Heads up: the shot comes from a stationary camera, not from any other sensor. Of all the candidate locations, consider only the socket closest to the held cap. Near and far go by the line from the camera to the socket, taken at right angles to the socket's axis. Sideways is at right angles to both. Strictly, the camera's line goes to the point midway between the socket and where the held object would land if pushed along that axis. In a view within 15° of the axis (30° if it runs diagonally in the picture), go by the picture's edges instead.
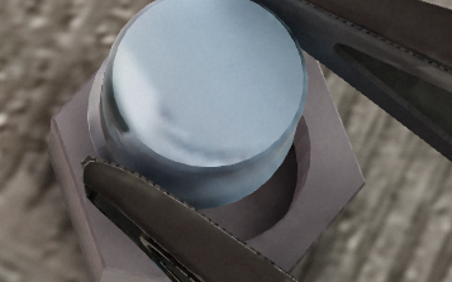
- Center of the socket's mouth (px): (210, 150)
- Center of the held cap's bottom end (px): (192, 112)
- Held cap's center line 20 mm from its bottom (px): (208, 70)
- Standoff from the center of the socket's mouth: 1.94 cm
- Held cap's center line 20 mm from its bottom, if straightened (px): (208, 73)
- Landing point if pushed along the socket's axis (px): (179, 145)
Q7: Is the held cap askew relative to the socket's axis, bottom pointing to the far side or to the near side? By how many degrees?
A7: Near side, 1°
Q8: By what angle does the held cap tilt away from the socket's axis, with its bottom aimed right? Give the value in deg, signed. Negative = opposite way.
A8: 1
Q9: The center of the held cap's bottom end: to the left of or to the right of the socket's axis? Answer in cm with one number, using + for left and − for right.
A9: 0.53
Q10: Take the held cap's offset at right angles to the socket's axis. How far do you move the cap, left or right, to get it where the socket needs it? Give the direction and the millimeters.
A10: 5.3 mm right
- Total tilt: 1°
